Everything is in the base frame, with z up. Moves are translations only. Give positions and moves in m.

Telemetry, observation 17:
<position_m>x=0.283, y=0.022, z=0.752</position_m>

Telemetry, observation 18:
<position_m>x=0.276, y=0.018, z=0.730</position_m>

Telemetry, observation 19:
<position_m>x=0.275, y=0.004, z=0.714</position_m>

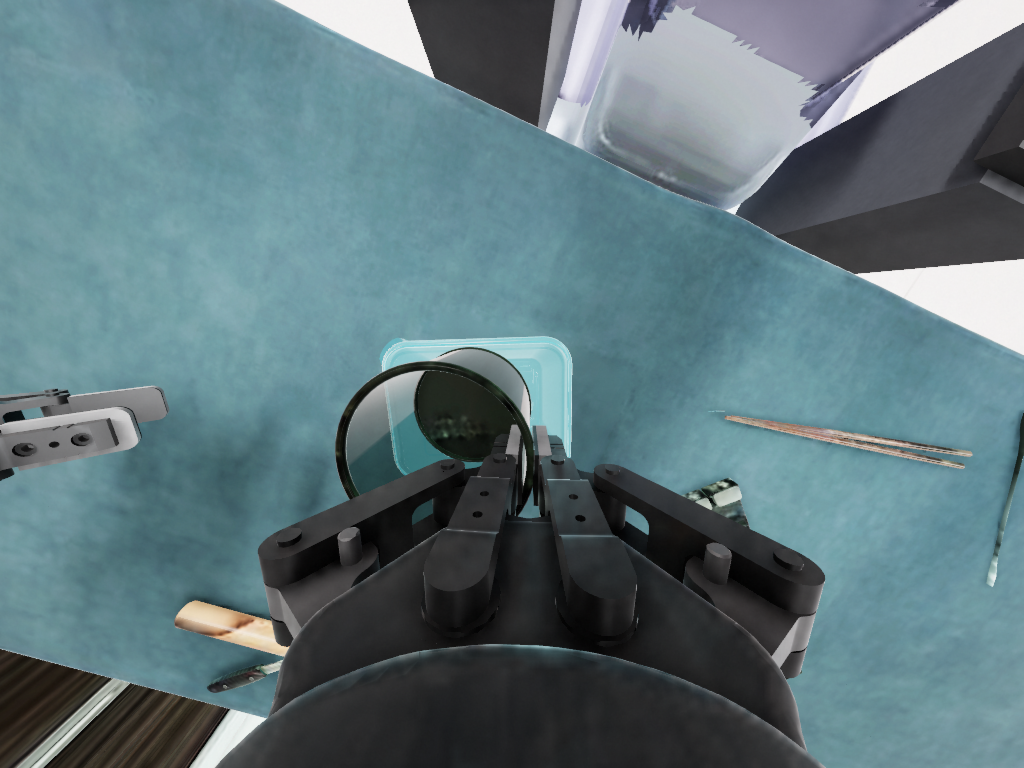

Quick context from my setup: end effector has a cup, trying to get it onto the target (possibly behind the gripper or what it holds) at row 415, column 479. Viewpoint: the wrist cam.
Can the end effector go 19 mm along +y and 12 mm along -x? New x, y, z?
x=0.263, y=0.023, z=0.714
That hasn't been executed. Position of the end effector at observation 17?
x=0.283, y=0.022, z=0.752
